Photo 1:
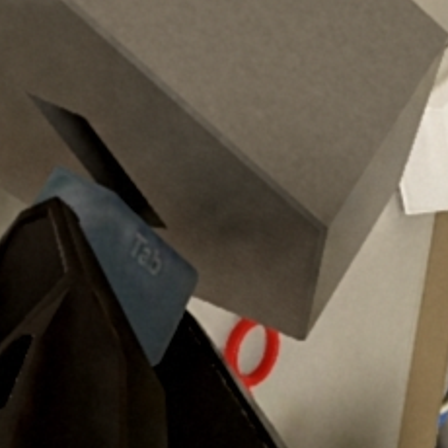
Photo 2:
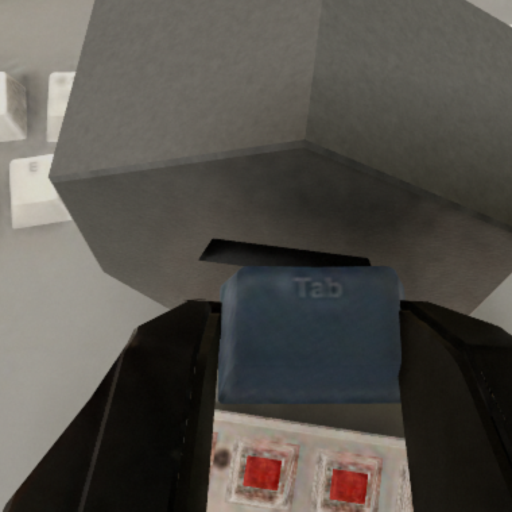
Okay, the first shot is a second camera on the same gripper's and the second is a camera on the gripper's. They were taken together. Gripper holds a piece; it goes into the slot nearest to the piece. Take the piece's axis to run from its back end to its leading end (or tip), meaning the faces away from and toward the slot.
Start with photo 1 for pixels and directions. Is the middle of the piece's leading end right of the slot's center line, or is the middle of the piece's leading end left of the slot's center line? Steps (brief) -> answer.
Leading end at (139, 223), slot at (103, 168)
Gap along the axis ≈ 4.4 mm
Pushed straight in, it lands at (158, 198)
Its miss has a component of 61.3 px right
Scale that way ≈ 7.05 px/mm
Offset = 61.3 / 7.05 = 8.7 mm
Final answer: right
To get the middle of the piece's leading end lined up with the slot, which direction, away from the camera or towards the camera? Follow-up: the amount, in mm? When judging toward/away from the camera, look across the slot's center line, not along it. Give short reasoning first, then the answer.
Photo 1: leading end at (139, 223), slot at (103, 168)
Photo 2: leading end at (314, 272), slot at (288, 260)
Let g be the gap along the axis, d the offset away from photo 1's camera, and s the offset to the right in photo 1
s ≈ 8.7 mm
In photo 1 it looks 2.7 mm out along the axis: 0.95 g + 0.32 d - 0.01 s = 2.7
In photo 2 it looks 4.0 mm across the axis (right is positive): 0.62 d + 0.78 s = 4.0
Solving: g = 4.4 mm, d = -4.5 mm
Final answer: 4.5 mm away
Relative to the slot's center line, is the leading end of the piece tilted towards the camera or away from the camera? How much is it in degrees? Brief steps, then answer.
Leading end at (139, 223)
10 mm back along its center line: (103, 288)
If it were straight, that would be at (95, 281)
The difference has a component of 0.6 px away from the camera
At about 1.68 px/mm, that's 0.6 / 1.68 = 0.4 mm
Its back end leans asin(0.4 / 10) = 2° that way, so its leading end points towards the camera
Final answer: 2° towards
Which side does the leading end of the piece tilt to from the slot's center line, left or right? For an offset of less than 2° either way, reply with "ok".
left
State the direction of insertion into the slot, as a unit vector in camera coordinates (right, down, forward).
[0.58, -0.69, 0.43]
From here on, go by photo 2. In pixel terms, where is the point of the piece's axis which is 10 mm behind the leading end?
(316, 338)
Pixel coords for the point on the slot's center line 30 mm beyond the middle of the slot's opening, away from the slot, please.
(264, 455)
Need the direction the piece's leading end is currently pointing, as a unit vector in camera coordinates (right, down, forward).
[-0.01, -0.90, 0.43]
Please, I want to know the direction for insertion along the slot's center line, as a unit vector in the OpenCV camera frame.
[0.12, -0.92, 0.38]
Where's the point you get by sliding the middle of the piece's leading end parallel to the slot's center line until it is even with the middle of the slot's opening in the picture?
(317, 243)
